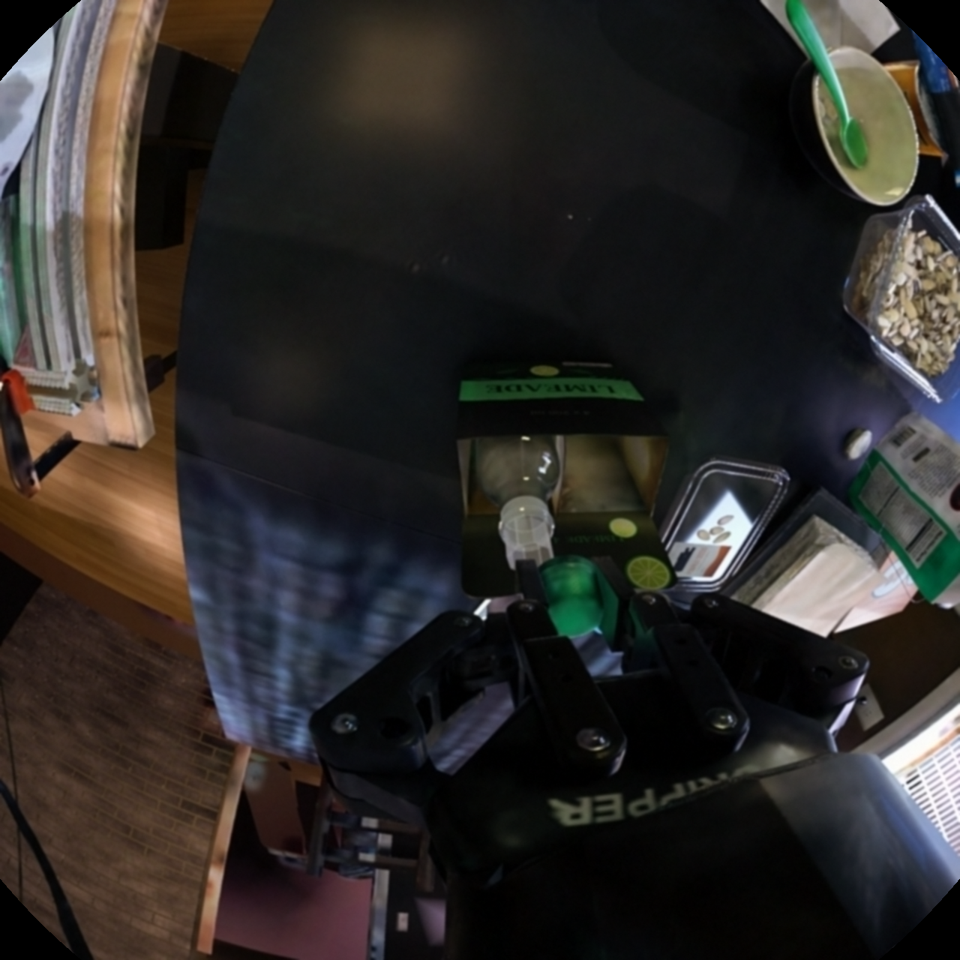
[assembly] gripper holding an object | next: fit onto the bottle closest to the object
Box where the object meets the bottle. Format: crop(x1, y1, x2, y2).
crop(460, 440, 670, 650)
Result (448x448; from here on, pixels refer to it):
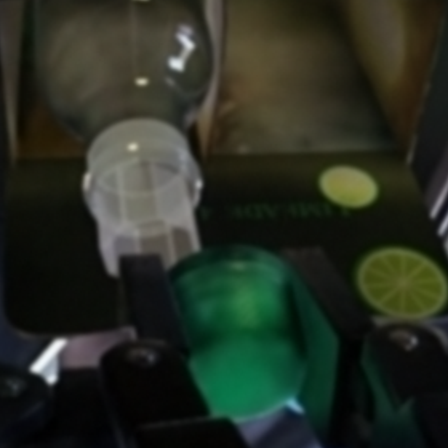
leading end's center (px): (222, 292)
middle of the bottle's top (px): (151, 251)
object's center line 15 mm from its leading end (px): (233, 357)
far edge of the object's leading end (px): (227, 335)
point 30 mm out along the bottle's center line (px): (166, 369)
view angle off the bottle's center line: 46.4°
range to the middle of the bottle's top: 18.9 cm
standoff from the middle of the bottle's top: 20.3 mm
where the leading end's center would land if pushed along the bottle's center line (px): (206, 216)
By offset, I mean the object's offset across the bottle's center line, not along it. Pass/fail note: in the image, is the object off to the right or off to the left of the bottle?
Off to the right
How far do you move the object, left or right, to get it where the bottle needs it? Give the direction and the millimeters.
12.1 mm left
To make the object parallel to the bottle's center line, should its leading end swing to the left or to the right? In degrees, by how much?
0.6° left
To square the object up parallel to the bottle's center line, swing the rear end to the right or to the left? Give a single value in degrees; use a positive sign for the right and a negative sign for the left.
0.6
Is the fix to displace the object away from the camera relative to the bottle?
Yes
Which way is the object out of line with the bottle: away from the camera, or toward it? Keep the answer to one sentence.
It is out of line toward the camera.
